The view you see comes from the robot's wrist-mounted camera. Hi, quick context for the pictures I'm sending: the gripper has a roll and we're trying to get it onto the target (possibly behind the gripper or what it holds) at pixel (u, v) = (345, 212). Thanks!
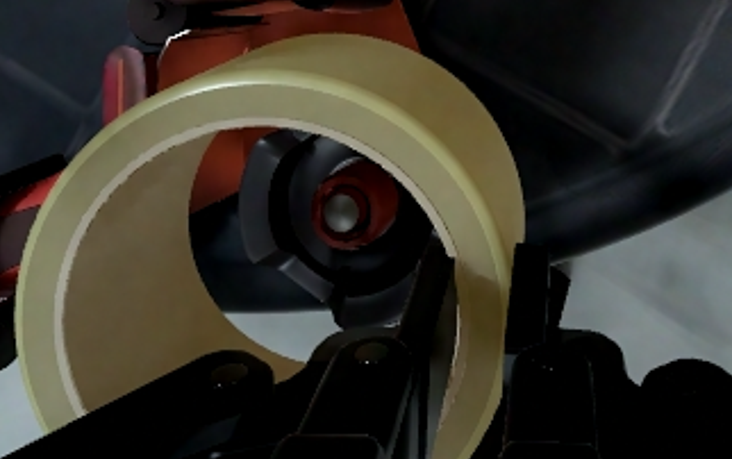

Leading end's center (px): [336, 219]
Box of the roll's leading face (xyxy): [147, 32, 524, 405]
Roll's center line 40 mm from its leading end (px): [279, 299]
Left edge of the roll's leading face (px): [147, 223]
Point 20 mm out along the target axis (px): [315, 233]
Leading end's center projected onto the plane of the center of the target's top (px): [379, 188]
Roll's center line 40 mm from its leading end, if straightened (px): [255, 278]
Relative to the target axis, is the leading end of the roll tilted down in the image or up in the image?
Up
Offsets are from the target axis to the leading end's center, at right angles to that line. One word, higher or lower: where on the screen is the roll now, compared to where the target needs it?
higher
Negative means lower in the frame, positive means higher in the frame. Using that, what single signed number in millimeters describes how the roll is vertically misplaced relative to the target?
+7.6 mm
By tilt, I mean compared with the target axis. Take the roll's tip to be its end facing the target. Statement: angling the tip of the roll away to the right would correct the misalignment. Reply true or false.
true
